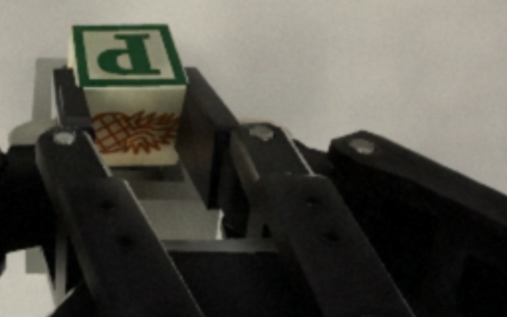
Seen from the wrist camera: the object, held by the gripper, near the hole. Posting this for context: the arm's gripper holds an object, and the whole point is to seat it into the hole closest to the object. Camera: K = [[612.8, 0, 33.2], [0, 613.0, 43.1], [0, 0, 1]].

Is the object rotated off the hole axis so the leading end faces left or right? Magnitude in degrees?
left, 2°
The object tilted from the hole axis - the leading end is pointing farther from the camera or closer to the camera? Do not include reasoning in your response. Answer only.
farther
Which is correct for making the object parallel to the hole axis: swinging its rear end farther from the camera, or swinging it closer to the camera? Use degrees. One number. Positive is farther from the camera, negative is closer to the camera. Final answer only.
15
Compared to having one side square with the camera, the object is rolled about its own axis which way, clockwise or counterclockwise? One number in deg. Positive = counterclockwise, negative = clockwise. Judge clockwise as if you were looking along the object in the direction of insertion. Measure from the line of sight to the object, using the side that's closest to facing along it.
12
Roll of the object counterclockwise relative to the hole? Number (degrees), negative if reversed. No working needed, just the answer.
3
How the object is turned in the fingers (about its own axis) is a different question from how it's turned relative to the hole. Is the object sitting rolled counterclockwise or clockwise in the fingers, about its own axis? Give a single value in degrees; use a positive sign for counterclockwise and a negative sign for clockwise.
-1
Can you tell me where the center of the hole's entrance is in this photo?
(119, 149)
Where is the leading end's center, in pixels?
(118, 131)
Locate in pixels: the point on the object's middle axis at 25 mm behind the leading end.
(125, 65)
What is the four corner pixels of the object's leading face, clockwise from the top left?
(66, 100), (157, 98), (176, 166), (72, 168)
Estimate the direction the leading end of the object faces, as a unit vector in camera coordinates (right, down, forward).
[0.00, 0.81, 0.58]
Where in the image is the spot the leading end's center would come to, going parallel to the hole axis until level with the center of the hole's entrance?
(117, 146)
